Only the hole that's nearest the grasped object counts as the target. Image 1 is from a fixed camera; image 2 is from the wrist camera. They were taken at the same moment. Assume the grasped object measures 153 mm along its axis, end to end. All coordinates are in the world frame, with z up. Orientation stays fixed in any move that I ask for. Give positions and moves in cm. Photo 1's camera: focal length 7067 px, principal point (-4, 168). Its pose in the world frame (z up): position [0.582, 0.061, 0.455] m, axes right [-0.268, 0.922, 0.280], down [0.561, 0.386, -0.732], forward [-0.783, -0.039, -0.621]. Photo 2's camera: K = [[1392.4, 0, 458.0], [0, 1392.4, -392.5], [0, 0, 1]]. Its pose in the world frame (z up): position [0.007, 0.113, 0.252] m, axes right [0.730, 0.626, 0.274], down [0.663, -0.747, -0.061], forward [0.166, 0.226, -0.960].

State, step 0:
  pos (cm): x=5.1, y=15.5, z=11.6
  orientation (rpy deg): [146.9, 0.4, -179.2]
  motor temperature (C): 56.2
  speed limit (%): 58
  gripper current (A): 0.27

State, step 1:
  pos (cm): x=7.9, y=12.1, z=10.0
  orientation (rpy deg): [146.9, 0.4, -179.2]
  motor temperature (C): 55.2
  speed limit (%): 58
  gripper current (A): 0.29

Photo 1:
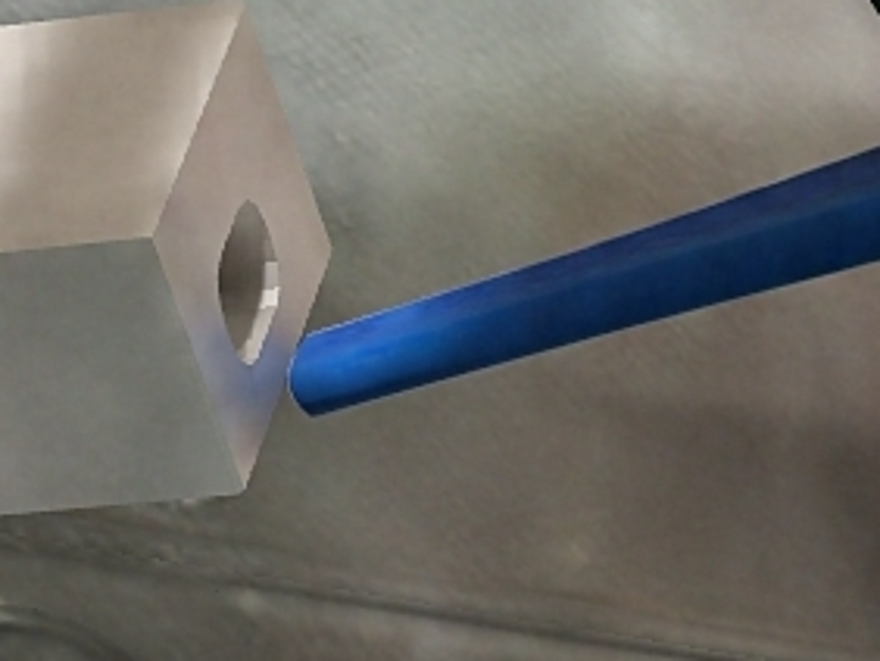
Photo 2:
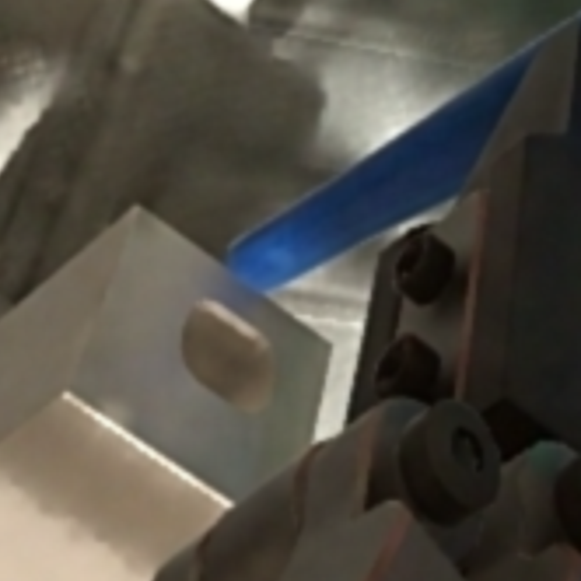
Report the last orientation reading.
[146.9, 0.4, -179.2]
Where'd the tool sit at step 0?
x=5.1, y=15.5, z=11.6
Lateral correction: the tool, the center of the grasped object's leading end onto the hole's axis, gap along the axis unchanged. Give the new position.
x=8.1, y=11.4, z=11.0
